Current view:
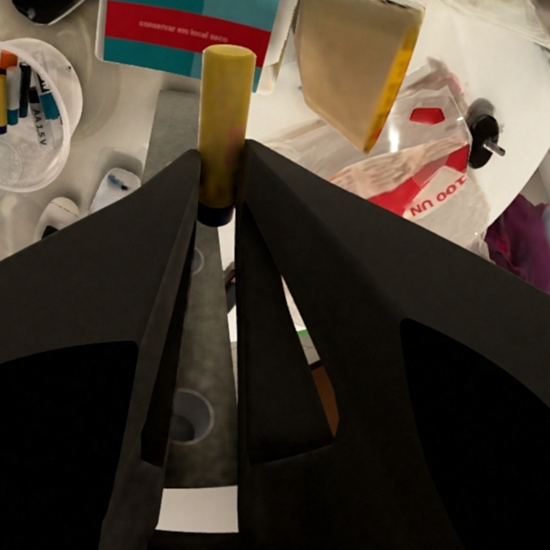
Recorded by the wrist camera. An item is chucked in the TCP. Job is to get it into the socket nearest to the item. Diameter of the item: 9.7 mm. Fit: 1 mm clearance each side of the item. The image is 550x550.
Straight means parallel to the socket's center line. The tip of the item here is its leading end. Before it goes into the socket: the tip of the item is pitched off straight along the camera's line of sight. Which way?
Away from the lens

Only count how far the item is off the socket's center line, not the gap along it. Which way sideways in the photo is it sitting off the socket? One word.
right

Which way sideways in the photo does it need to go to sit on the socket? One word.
left

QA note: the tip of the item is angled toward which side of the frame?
Right

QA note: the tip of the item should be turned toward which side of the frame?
Left

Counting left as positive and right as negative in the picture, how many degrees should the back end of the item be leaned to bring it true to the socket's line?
-5°
